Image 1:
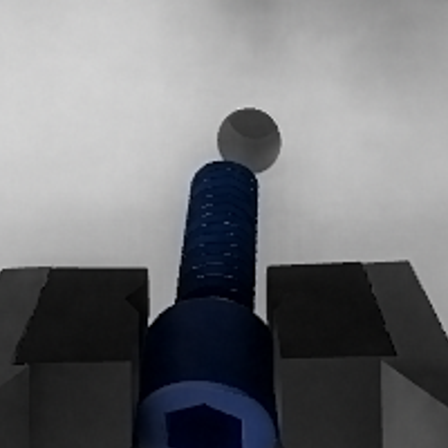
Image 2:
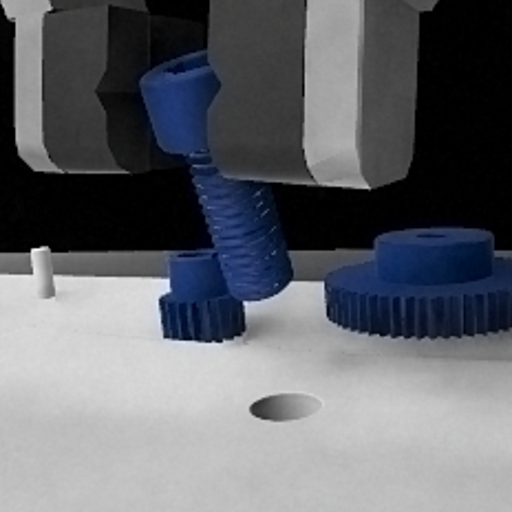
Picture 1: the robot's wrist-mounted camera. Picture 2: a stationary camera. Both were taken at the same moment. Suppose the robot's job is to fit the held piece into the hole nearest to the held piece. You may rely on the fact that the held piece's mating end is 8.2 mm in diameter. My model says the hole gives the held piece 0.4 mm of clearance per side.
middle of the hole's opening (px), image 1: (249, 140)
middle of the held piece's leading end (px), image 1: (225, 183)
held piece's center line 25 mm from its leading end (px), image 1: (206, 398)
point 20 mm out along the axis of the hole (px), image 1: (239, 201)
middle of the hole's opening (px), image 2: (286, 405)
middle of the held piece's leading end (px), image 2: (261, 281)
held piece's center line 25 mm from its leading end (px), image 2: (204, 87)
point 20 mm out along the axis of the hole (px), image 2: (272, 249)
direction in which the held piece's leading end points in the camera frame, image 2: [0.19, 0.83, 0.53]
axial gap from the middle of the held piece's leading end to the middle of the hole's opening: 1.60 cm
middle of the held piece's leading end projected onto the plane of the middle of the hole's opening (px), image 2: (272, 402)
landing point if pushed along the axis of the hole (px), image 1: (234, 137)

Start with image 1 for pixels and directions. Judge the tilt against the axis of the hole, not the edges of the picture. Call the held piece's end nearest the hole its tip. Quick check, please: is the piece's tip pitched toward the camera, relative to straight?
Yes

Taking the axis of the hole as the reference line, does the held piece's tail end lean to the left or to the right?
right

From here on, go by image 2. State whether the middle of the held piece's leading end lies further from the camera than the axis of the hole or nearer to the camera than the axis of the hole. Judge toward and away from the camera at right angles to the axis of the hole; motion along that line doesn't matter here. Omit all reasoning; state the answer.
further

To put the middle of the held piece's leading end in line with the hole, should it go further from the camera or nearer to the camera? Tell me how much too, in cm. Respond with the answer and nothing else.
nearer, 0.13 cm
